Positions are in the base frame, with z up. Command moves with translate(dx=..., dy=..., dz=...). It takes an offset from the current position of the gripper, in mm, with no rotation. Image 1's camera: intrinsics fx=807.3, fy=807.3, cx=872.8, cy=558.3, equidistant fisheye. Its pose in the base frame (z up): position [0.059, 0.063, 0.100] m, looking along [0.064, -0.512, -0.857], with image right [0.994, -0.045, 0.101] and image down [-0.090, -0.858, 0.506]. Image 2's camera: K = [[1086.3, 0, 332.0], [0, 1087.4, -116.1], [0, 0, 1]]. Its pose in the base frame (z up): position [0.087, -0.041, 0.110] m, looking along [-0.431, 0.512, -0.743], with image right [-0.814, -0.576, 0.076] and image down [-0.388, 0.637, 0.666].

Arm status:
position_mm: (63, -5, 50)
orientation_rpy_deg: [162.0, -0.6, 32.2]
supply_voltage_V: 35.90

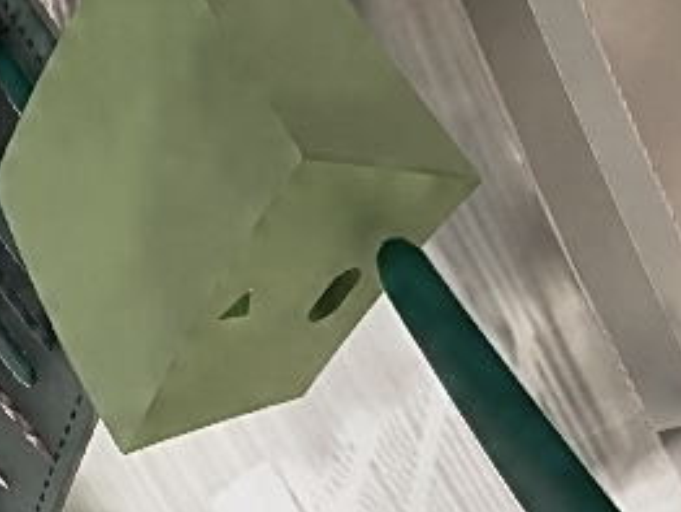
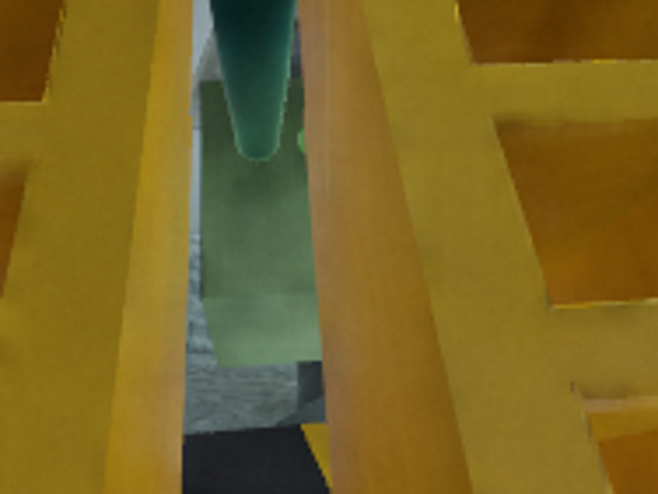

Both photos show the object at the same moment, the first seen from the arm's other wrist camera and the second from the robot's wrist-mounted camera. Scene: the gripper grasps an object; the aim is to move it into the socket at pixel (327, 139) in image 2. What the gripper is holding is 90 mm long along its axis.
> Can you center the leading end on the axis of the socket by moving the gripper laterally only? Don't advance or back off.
translate(dx=-7, dy=-6, dz=-2)
